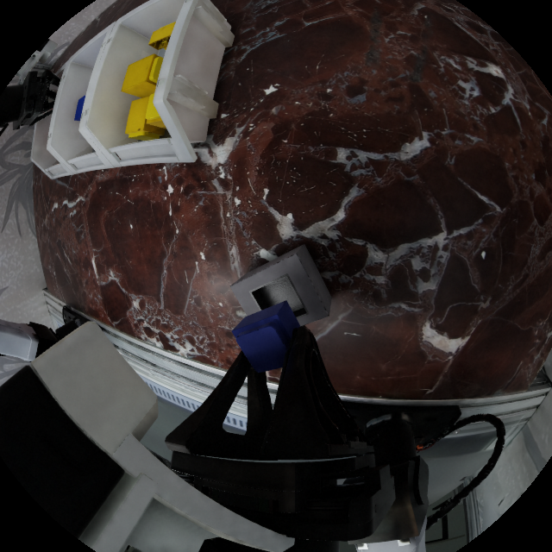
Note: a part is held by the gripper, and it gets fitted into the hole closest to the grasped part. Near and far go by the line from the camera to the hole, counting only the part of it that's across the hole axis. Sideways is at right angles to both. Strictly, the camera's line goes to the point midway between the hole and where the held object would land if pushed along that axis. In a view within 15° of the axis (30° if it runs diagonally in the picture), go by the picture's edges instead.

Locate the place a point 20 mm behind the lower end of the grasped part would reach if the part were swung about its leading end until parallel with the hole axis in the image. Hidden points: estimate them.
(266, 348)
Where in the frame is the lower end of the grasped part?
(276, 330)
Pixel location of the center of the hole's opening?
(278, 302)
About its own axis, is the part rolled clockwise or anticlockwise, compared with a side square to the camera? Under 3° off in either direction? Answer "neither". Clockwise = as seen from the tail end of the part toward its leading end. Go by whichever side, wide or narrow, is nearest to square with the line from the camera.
Clockwise
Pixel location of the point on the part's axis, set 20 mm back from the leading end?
(266, 347)
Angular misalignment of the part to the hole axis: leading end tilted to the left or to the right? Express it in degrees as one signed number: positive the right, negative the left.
2
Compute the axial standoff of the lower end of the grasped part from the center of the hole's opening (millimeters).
37.0 mm
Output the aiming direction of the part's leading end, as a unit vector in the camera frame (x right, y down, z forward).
[0.29, -0.28, 0.91]
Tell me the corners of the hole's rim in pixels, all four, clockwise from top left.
(251, 292), (286, 275), (306, 313), (271, 326)
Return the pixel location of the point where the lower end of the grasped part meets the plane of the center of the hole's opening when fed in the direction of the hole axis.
(289, 305)
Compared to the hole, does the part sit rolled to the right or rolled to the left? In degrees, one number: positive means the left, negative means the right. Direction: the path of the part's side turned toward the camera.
0
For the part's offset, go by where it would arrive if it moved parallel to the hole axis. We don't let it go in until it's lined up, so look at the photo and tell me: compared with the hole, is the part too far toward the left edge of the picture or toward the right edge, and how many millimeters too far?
Toward the right edge, 8.7 mm
